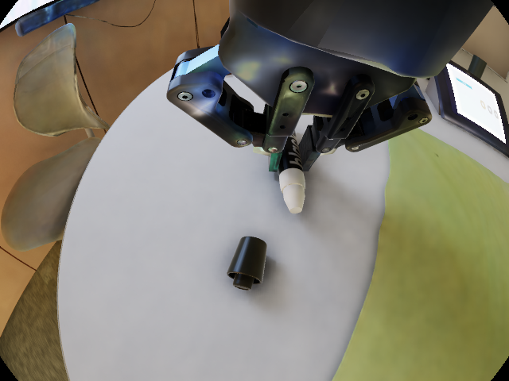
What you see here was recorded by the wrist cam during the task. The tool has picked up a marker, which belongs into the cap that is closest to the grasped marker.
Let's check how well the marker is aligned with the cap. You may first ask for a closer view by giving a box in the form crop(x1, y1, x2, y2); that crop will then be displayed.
crop(210, 130, 390, 310)
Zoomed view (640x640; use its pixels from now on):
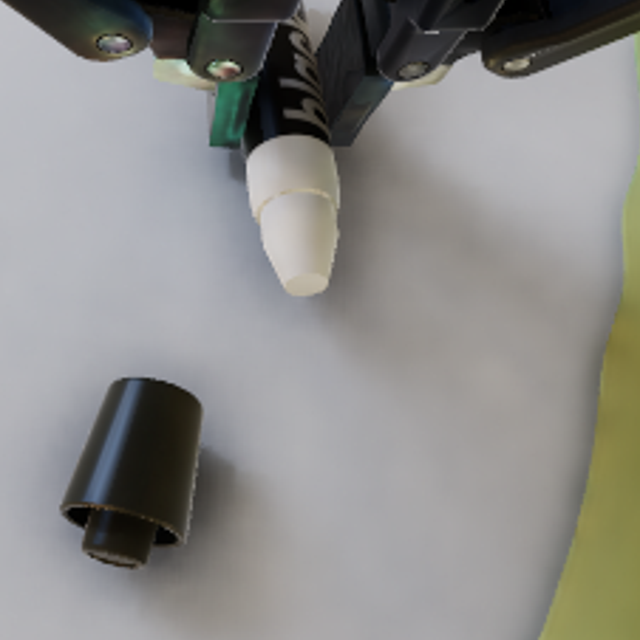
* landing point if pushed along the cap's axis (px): (285, 424)

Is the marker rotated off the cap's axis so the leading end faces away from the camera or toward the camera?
away
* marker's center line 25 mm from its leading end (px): (292, 177)
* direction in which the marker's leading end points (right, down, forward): [0.00, 0.81, -0.58]

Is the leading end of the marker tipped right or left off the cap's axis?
right

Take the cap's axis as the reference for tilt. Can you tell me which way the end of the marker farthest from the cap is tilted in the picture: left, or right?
Left
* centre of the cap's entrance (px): (155, 400)
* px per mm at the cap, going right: 6.1
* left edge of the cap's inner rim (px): (112, 390)

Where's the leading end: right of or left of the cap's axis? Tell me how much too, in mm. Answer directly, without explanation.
right, 21.5 mm

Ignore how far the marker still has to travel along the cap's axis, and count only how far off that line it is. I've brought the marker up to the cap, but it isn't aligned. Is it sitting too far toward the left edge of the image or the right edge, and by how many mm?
The right edge, 21.5 mm
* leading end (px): (306, 285)
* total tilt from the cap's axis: 14°
